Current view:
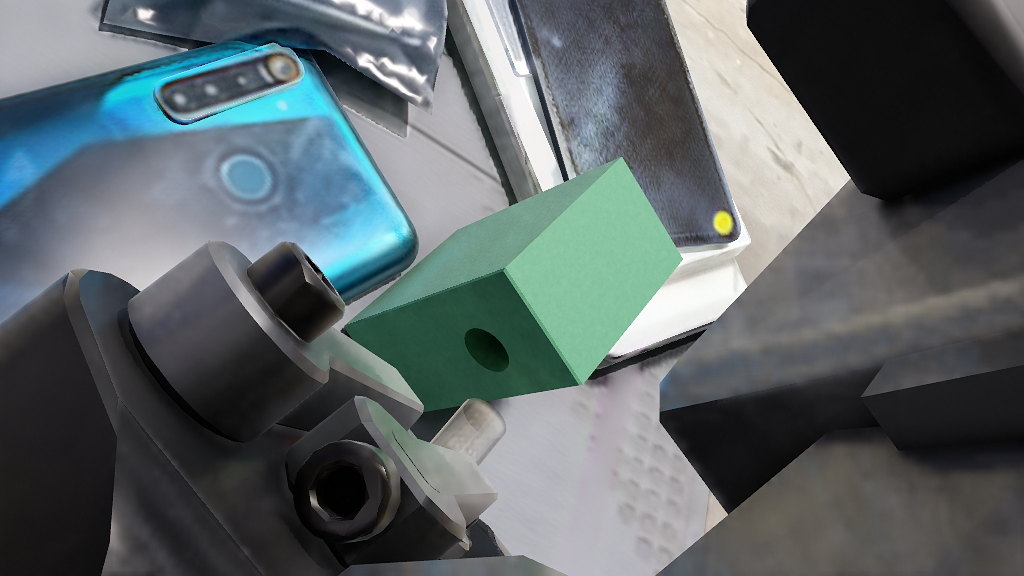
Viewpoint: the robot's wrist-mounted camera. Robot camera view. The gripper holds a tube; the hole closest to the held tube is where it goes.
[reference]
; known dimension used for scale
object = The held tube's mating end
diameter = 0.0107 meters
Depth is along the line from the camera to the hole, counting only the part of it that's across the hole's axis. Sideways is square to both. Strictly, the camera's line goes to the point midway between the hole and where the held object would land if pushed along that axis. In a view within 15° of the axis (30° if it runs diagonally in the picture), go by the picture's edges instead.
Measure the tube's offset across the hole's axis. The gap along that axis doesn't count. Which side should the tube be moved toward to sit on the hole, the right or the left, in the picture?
left
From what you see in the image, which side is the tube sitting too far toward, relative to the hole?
The right
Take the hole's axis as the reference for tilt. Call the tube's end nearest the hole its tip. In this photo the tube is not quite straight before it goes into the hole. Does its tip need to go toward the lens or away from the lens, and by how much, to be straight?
Toward the lens, 4°
